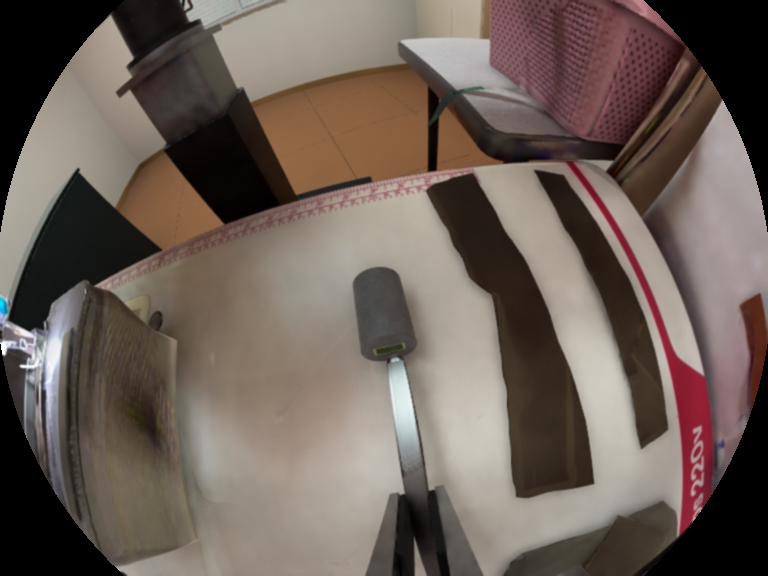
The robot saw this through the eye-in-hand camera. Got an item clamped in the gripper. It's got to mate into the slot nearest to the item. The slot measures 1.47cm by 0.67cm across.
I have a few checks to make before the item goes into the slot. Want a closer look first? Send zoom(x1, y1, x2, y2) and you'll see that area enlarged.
zoom(330, 320, 450, 440)
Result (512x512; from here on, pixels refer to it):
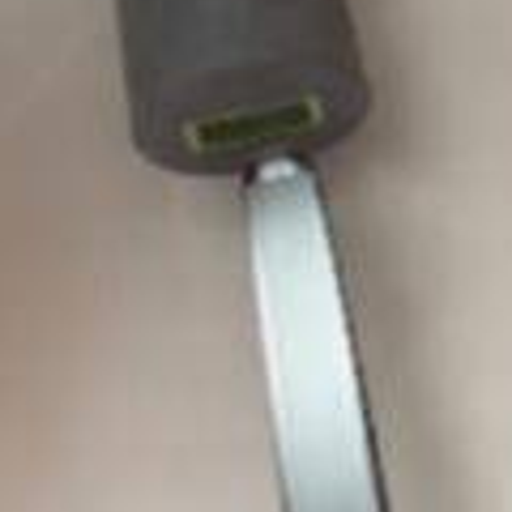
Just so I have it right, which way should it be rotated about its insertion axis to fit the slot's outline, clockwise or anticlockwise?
Clockwise
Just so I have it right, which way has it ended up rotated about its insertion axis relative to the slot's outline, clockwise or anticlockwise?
Anticlockwise
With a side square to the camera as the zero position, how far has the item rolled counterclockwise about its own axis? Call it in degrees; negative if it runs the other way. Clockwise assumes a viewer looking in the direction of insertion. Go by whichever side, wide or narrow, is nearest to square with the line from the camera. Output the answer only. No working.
12
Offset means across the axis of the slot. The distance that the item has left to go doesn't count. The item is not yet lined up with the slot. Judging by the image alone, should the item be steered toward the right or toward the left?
Toward the left
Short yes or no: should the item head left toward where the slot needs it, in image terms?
Yes
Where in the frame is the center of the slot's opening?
[253, 125]
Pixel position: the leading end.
[273, 146]
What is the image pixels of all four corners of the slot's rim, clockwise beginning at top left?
[190, 126], [309, 100], [314, 123], [200, 148]
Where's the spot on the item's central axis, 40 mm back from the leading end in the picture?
[332, 464]
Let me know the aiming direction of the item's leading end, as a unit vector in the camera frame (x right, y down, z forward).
[-0.14, -0.76, 0.64]
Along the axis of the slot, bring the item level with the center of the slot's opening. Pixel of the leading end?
[269, 128]
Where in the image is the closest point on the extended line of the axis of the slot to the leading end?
[257, 143]
